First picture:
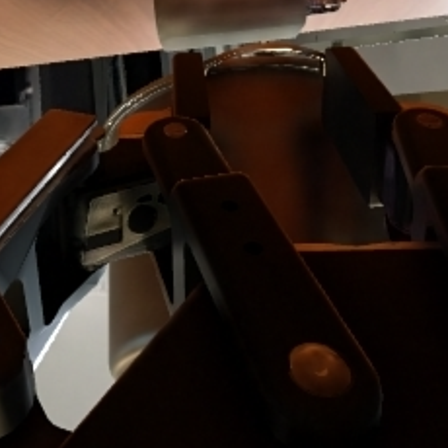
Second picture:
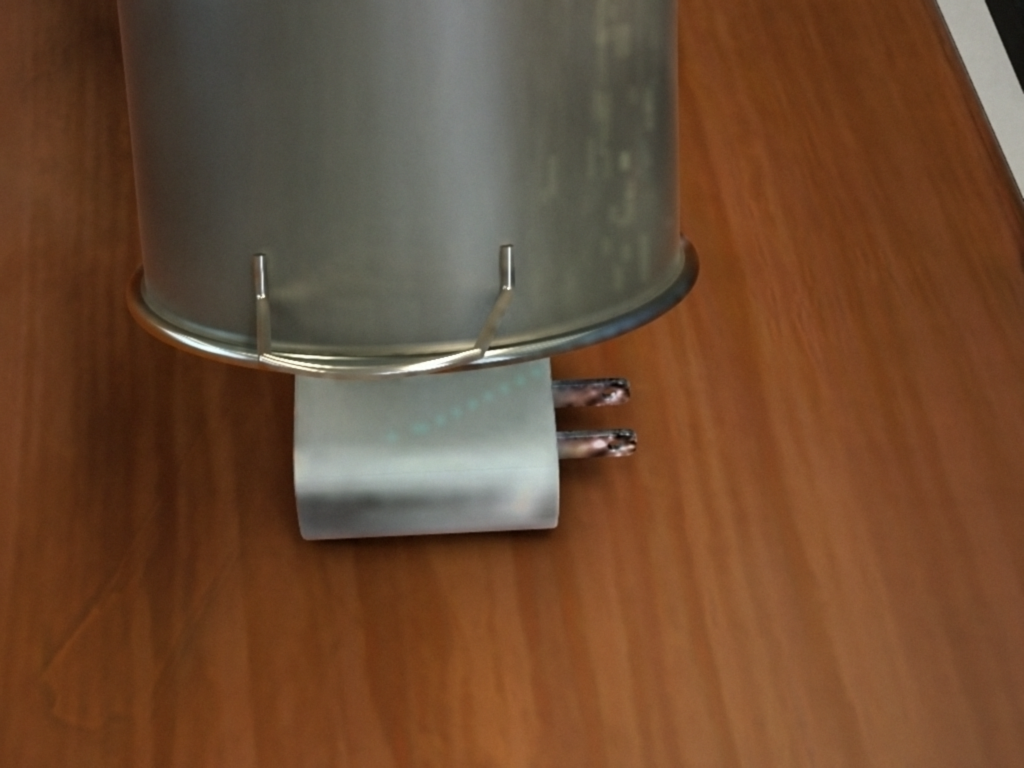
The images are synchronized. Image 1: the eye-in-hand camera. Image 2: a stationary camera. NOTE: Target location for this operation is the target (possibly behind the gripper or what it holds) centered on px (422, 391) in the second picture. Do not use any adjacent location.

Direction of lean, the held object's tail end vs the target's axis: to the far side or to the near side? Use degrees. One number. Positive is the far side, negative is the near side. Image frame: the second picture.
28
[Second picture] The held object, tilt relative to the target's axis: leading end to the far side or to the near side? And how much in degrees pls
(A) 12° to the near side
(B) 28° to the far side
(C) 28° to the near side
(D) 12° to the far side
C
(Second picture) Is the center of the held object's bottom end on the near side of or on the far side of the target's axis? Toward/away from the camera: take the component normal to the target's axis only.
near side
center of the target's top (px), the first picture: [230, 39]
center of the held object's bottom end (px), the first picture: [243, 142]
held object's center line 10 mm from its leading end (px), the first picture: [247, 170]
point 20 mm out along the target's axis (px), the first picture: [237, 98]
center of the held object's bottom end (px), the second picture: [415, 277]
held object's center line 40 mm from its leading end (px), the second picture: [401, 42]
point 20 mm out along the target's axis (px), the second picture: [417, 316]
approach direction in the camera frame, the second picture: [0.01, 0.67, 0.74]
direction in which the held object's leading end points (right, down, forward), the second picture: [0.04, 0.94, 0.35]
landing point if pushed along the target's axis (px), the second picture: [423, 410]
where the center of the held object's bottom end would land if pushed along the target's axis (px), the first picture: [230, 41]
